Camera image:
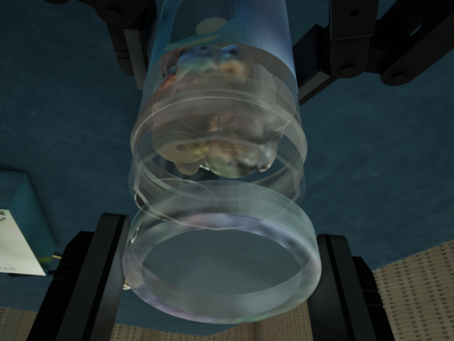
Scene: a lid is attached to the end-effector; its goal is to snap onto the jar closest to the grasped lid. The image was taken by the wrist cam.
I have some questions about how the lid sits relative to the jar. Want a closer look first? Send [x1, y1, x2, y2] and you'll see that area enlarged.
[80, 71, 350, 341]
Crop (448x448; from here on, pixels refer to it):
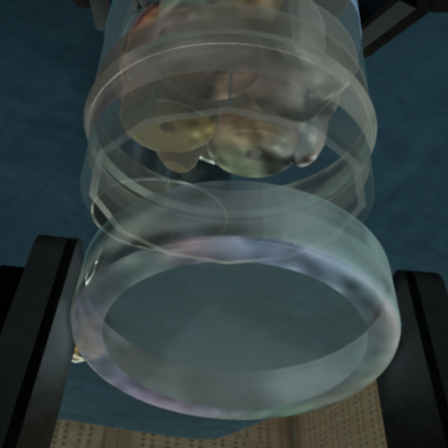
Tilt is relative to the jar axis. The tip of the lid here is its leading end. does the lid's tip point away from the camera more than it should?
yes
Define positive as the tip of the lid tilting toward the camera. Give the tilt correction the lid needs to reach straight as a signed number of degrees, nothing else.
12
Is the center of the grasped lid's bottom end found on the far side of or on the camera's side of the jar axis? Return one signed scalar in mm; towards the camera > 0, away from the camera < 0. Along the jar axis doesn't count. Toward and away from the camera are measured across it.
-11.7
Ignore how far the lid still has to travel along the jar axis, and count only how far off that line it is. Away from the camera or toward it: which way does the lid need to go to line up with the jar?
toward
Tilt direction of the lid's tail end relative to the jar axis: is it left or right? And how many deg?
1° left
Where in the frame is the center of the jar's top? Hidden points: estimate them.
[224, 201]
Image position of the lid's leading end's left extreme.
[84, 286]
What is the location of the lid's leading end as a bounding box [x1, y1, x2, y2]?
[82, 180, 390, 371]
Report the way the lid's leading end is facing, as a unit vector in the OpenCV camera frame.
[0.02, -0.66, 0.75]
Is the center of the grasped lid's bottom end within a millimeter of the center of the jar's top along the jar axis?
No
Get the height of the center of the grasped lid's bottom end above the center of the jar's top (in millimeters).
11.9
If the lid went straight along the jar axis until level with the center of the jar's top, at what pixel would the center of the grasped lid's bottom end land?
[237, 235]
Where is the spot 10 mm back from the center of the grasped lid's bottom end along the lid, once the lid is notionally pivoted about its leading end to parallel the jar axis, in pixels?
[235, 346]
